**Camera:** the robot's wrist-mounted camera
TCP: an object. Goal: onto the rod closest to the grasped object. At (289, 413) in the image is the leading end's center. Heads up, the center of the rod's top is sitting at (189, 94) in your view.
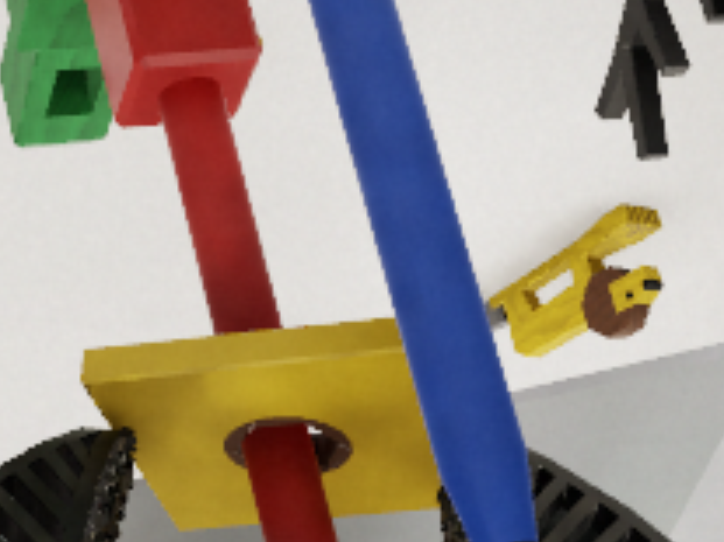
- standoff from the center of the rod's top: 32.0 mm
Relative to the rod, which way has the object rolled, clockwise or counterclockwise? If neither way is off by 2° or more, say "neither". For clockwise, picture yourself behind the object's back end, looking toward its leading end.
counterclockwise
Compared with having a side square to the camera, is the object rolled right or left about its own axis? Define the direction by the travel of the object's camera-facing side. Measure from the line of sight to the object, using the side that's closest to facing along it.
left
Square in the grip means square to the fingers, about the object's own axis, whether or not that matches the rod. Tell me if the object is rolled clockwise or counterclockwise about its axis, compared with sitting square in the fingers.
counterclockwise
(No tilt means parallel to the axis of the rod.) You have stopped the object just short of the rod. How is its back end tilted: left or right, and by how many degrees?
Left, 14.1°
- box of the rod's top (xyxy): [113, 53, 268, 134]
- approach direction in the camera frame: [-0.24, -0.92, 0.32]
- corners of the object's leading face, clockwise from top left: (81, 347), (418, 311), (476, 473), (179, 499)
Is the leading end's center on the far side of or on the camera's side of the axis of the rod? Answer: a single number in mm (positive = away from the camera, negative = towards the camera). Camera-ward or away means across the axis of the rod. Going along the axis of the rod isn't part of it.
0.5
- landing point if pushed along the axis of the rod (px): (207, 92)
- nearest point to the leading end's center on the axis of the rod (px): (270, 416)
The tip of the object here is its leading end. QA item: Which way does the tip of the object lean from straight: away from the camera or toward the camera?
The tip leans 10.7° away from the camera.
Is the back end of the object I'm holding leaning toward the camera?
Yes.
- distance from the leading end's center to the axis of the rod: 1.7 mm
